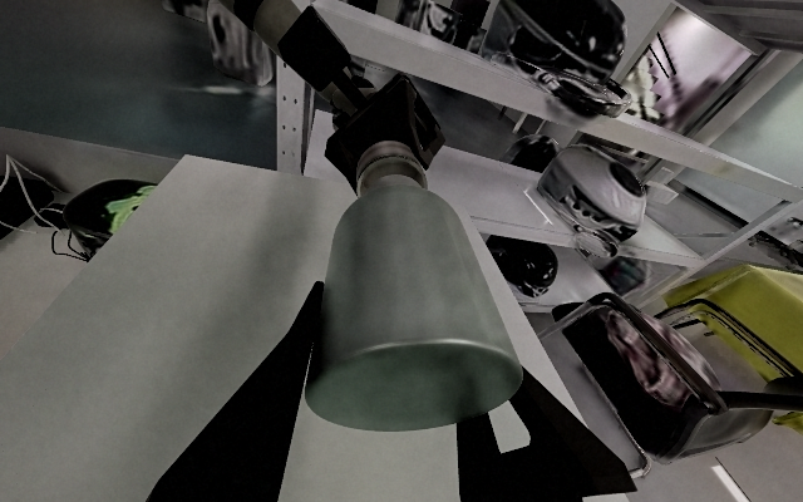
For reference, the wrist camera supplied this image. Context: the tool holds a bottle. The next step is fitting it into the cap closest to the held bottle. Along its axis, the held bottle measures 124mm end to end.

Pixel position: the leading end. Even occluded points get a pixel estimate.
(395, 203)
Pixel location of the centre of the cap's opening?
(392, 190)
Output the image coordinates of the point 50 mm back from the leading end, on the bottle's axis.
(400, 252)
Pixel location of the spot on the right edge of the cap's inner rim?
(424, 184)
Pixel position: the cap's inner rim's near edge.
(386, 160)
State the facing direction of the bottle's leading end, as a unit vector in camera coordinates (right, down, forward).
[-0.07, -0.66, 0.75]
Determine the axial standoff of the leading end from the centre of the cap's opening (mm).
16 mm
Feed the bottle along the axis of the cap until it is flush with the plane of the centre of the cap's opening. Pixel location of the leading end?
(392, 190)
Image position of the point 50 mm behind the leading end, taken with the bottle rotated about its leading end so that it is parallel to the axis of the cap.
(404, 255)
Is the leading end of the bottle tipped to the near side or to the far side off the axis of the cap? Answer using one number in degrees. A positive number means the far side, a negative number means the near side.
+3.5
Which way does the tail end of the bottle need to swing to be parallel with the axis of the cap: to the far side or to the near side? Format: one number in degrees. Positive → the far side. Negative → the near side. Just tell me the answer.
+3.5
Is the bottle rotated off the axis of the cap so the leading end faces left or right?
right
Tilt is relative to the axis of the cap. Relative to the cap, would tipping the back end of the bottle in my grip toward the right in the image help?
Yes
